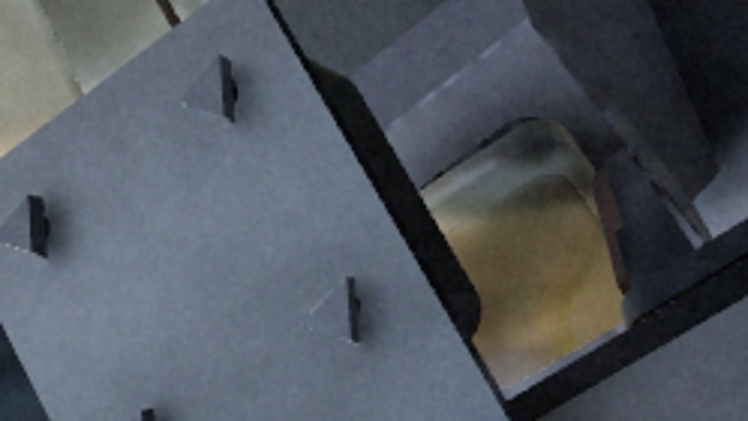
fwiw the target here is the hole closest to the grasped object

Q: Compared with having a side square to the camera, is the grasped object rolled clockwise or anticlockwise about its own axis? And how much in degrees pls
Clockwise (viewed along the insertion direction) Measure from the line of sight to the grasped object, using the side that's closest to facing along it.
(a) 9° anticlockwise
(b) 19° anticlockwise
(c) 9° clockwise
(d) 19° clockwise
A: b
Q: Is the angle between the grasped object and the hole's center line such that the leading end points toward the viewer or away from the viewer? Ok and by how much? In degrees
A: away, 3°
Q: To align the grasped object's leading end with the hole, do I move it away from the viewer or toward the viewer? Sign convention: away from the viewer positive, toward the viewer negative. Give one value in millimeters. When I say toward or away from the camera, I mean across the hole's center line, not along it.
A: 2
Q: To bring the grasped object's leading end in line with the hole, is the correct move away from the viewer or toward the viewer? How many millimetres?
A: away, 2 mm
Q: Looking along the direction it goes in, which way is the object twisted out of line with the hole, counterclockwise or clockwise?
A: It's twisted 4° clockwise out of line.
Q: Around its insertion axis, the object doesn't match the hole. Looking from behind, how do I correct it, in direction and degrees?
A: Counter-clockwise by 4°
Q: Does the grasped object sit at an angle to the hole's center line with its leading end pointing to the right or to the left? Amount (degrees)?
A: right, 1°
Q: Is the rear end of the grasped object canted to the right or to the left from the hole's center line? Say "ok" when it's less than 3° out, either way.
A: ok
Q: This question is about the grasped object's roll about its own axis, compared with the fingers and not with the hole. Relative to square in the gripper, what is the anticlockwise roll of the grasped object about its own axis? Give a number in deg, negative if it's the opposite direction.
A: 0
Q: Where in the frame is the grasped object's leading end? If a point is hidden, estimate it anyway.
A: x=514, y=242
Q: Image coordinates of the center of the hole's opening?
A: x=508, y=243
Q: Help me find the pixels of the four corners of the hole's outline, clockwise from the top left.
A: x=354, y=235, x=533, y=102, x=656, y=251, x=486, y=366
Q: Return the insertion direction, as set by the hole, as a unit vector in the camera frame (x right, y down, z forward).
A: [-0.09, -0.54, 0.83]
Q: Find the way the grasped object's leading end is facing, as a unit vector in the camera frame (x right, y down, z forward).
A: [-0.06, -0.51, 0.86]
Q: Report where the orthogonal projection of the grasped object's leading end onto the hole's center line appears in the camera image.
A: x=511, y=255
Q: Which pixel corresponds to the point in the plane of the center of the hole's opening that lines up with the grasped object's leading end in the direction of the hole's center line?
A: x=511, y=230
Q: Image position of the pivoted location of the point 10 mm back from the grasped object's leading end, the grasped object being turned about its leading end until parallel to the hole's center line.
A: x=525, y=276
